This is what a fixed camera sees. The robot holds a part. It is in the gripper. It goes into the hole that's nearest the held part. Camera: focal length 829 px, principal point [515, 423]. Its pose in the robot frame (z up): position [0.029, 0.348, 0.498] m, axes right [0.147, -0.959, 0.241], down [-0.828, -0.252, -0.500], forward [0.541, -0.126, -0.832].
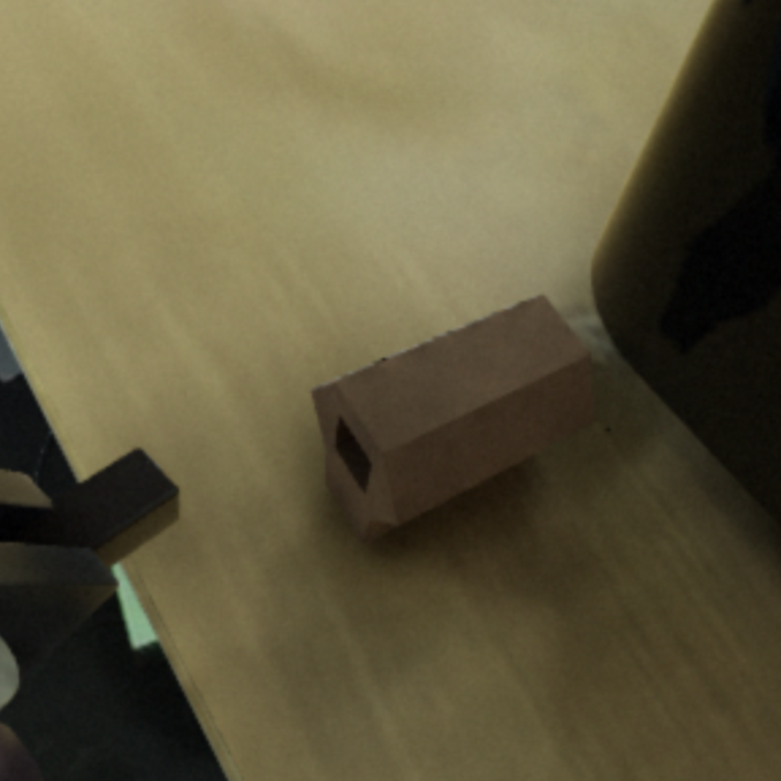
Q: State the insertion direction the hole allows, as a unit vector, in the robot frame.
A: [0.70, -0.72, 0.00]

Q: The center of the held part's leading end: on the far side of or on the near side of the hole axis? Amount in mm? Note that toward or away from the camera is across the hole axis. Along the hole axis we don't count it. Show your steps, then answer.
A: Leading end at [162, 482], hole at [352, 455]
Gap along the axis ≈ 29.6 mm
Pushed straight in, it lands at [337, 406]
Its miss has a component of 7.1 px to the near side
Scale that way ≈ 1.77 px/mm
Offset = 7.1 / 1.77 = 4.0 mm
Answer: 4.0 mm to the near side

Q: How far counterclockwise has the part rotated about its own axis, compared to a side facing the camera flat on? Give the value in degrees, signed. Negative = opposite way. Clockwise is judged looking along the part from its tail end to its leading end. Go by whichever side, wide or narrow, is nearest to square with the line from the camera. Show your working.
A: Across its leading end, its midline runs from [141, 459] to [183, 504]
Square to the camera, that would run from [142, 456] to [181, 507]
So it's rolled about 22° counterclockwise
Answer: 22

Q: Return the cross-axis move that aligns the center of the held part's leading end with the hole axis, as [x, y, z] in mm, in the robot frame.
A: [-4.4, -4.3, -7.3]

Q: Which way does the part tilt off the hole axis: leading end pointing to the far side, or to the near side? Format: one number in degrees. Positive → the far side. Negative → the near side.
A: 8

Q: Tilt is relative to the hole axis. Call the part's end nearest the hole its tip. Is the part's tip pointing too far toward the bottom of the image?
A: No

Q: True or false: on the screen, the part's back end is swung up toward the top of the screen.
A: False

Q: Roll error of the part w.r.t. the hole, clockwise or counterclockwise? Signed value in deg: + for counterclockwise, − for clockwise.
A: -3

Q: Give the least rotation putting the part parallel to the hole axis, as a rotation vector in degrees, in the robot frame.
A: [-2, -2, -13]

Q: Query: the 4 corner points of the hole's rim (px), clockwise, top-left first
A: [338, 412], [372, 463], [365, 495], [334, 447]

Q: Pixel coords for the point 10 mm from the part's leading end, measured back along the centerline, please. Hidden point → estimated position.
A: [101, 522]

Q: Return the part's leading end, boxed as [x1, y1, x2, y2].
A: [139, 442, 183, 519]

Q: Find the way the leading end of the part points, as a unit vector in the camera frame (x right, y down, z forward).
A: [0.63, -0.54, 0.56]
